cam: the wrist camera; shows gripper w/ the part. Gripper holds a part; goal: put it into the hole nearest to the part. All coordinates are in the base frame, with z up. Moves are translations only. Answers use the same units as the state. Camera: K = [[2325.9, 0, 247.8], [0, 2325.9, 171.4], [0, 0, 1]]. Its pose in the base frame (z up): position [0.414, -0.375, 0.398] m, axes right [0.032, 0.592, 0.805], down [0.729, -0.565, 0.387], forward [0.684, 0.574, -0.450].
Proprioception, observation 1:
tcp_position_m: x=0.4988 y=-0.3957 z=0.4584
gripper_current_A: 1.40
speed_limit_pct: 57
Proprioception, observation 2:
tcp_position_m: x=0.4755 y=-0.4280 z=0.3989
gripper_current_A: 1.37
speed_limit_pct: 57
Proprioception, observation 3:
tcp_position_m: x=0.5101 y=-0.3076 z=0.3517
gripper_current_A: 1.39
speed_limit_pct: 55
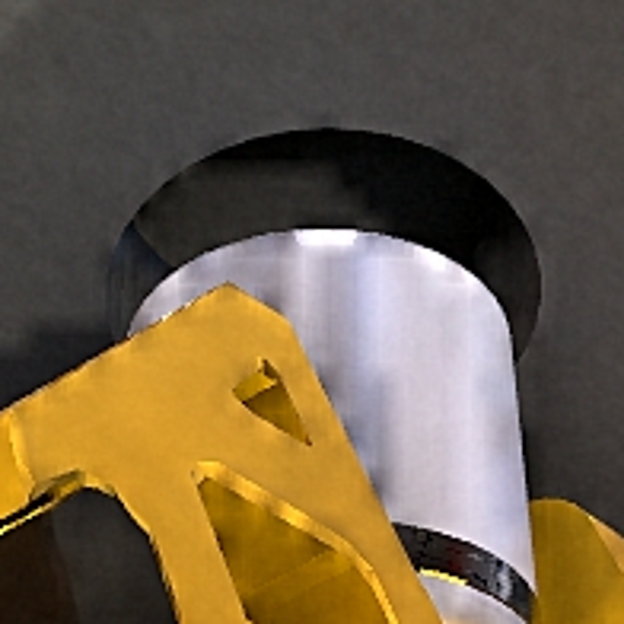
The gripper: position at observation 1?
x=0.4988 y=-0.3957 z=0.4584
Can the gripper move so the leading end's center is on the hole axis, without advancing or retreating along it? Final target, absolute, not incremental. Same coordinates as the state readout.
x=0.5118 y=-0.3074 z=0.3522
